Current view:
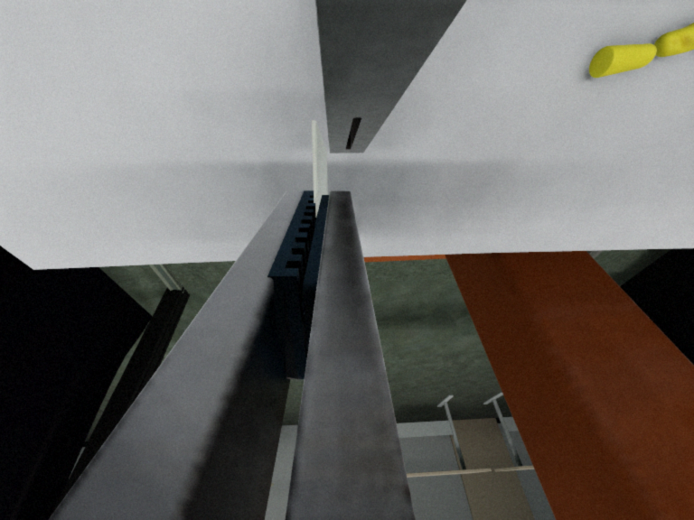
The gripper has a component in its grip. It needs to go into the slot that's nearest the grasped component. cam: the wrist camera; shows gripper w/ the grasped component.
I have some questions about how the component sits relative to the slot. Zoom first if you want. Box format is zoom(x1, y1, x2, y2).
zoom(230, 80, 400, 250)
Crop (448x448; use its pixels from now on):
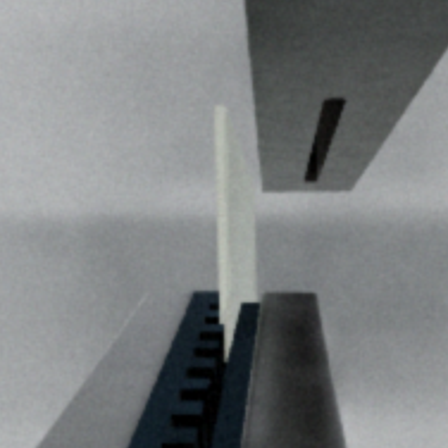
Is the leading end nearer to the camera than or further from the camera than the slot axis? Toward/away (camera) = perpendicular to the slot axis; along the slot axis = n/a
Nearer
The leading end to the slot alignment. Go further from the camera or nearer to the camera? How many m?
Further, 0.0034 m
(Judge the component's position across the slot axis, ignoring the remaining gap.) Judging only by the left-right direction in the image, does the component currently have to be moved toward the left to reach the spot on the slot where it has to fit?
No
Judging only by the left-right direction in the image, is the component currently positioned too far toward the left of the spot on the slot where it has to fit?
Yes
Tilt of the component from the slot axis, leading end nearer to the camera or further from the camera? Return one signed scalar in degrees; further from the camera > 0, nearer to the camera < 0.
-1
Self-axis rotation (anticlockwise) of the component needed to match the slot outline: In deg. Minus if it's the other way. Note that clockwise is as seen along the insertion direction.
-2
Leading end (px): (239, 153)
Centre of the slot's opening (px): (319, 150)
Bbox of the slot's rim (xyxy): [303, 98, 346, 182]
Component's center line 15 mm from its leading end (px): (242, 290)
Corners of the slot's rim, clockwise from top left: (324, 98), (346, 98), (317, 182), (303, 182)
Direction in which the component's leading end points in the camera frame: [0.01, -0.96, -0.26]
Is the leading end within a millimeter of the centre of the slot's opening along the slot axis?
Yes
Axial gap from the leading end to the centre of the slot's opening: 0.0009 m
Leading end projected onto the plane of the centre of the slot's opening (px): (239, 144)
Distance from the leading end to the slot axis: 0.0099 m
